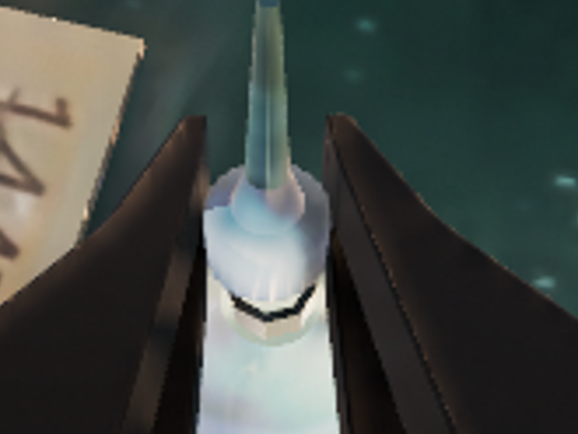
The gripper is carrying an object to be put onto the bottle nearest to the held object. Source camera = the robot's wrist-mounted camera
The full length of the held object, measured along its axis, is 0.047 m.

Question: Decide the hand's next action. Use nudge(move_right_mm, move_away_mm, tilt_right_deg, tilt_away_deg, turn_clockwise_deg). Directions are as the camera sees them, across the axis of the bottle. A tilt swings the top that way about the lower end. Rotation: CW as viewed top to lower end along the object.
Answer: nudge(0.4, -3.2, -2, -8, 0)
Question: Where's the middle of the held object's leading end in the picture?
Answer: [266, 249]
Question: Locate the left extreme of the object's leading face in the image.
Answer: [204, 251]
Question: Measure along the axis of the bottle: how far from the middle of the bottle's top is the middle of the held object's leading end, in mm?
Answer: 3.1 mm
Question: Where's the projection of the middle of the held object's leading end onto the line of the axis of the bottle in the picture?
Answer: [270, 272]
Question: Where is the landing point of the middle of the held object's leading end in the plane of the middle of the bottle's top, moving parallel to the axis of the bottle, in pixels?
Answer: [267, 258]
